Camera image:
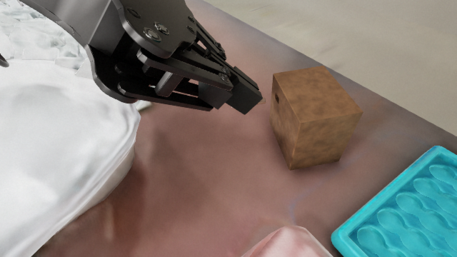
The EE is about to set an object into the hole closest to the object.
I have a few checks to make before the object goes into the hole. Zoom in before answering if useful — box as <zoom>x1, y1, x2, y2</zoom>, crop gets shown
<zoom>240, 50, 340, 150</zoom>
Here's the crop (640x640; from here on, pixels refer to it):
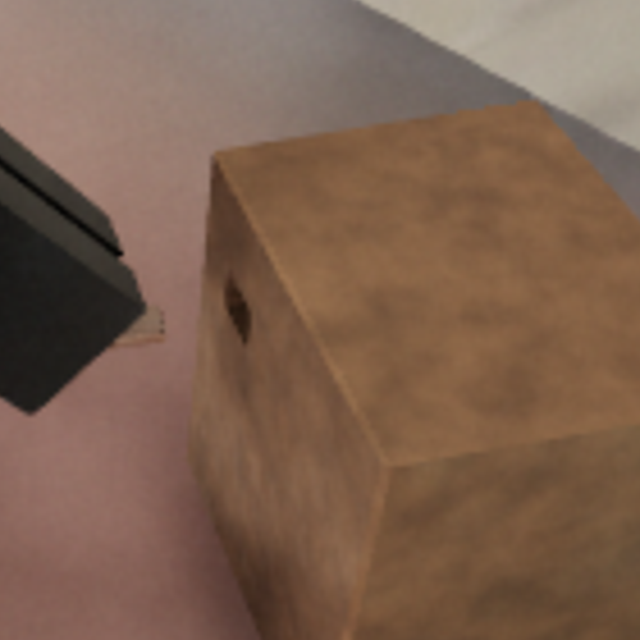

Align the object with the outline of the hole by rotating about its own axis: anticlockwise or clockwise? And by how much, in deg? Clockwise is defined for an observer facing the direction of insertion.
Can't tell exactly from this view: somewhere between 9° clockwise and 40° anticlockwise. I'd look again from closer, or from another side.
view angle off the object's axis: 81°
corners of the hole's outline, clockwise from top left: [227, 268], [251, 314], [247, 350], [224, 303]
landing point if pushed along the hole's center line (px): [238, 309]
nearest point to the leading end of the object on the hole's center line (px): [161, 321]
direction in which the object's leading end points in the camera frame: [0.99, -0.13, -0.02]

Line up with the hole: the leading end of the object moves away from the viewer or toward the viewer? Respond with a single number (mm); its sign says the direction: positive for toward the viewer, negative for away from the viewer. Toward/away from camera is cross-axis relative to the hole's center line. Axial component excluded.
-0.4

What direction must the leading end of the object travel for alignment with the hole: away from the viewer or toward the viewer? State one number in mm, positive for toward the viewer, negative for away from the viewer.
-0.4
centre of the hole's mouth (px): [237, 309]
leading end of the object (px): [162, 322]
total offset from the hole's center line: 0.4 mm
